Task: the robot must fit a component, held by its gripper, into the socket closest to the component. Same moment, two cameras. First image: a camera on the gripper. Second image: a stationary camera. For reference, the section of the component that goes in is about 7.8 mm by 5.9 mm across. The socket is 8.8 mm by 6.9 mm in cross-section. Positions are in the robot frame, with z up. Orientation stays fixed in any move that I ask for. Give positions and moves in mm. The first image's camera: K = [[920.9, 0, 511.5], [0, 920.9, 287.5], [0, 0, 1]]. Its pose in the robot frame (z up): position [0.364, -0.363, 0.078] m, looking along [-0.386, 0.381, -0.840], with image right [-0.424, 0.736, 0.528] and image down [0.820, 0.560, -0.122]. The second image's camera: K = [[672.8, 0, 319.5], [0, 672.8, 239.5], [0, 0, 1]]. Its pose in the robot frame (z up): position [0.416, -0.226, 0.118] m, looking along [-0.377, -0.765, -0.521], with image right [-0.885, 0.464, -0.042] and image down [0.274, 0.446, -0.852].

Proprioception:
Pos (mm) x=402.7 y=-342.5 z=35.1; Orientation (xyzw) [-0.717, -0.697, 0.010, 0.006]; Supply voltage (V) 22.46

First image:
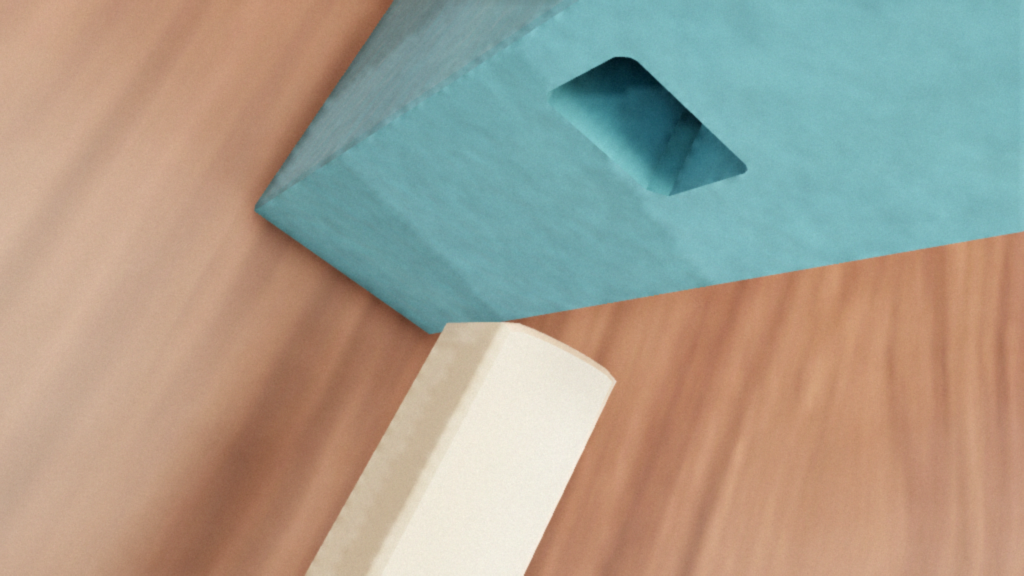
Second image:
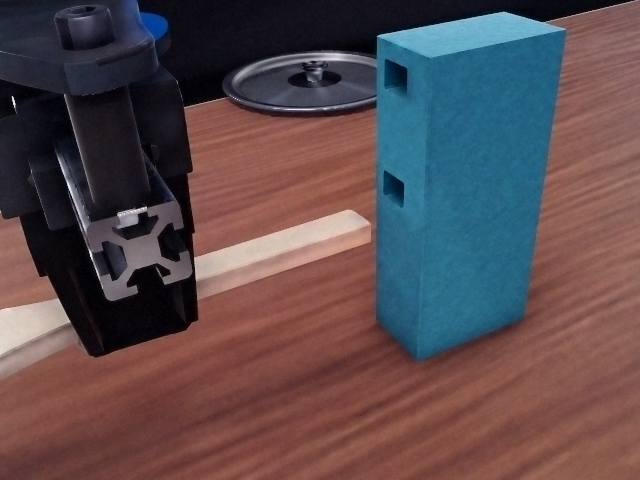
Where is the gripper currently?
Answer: x=402.7 y=-342.5 z=35.1
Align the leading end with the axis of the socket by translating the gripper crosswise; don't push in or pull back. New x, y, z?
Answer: x=402.7 y=-345.2 z=40.5
